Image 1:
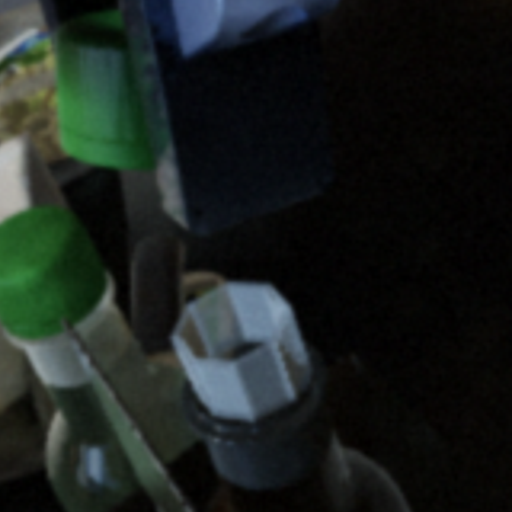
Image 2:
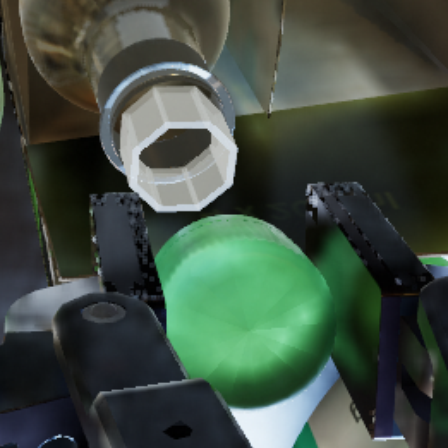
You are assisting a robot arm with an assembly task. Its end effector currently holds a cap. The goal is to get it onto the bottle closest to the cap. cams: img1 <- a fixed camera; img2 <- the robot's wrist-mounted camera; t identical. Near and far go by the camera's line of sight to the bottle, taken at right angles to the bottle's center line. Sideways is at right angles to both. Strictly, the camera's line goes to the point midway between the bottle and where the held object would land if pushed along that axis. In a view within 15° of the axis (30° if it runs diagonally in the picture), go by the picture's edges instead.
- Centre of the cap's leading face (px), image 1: (153, 140)
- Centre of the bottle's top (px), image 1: (230, 322)
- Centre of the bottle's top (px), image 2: (183, 167)
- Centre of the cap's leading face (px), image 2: (227, 295)
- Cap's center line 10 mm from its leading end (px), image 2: (239, 315)
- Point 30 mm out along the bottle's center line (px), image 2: (221, 267)
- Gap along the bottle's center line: 36.5 mm
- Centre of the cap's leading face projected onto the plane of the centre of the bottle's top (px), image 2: (180, 170)
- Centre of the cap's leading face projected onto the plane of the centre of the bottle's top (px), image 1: (226, 322)

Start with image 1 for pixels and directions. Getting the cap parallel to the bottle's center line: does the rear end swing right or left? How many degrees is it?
20 degrees left

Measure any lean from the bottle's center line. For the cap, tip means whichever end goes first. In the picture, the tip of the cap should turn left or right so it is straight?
right

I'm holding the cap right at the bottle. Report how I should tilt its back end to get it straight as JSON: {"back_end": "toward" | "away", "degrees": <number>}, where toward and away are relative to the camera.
{"back_end": "toward", "degrees": 10}

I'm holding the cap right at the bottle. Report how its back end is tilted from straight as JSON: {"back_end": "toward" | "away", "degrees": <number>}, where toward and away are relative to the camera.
{"back_end": "away", "degrees": 10}

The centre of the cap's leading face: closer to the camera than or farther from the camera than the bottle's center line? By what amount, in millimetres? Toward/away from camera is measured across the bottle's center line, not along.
0.3 mm farther

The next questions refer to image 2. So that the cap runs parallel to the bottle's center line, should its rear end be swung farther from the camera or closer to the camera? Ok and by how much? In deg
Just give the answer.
22 degrees farther

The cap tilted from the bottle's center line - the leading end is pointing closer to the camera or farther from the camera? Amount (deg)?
22 degrees farther
